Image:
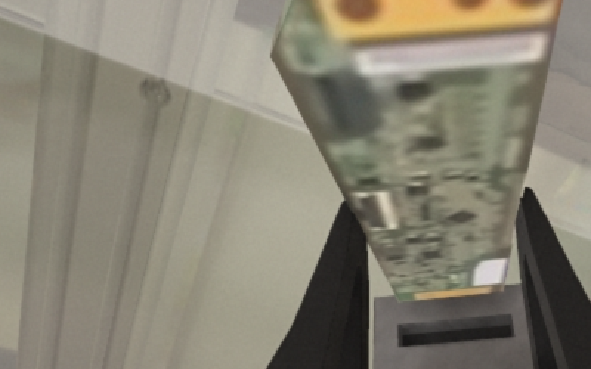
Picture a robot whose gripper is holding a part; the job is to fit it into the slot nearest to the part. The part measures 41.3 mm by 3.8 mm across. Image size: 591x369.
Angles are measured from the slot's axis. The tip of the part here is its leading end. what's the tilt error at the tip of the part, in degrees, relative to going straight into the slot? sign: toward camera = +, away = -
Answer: -8°

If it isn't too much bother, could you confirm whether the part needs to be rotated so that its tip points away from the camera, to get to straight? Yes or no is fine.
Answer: No

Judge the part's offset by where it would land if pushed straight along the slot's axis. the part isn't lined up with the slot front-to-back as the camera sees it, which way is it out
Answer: back, away from the camera

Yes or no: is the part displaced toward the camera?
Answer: No

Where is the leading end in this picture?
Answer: [450, 292]

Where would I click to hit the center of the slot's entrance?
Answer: [455, 330]

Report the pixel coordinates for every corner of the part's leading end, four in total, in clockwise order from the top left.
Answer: [398, 292], [501, 282], [503, 292], [398, 301]

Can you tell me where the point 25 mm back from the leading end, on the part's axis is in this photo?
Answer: [447, 274]

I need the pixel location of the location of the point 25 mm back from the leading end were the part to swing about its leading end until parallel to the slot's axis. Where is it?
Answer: [446, 265]

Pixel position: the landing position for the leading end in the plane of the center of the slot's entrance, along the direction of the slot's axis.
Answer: [452, 304]
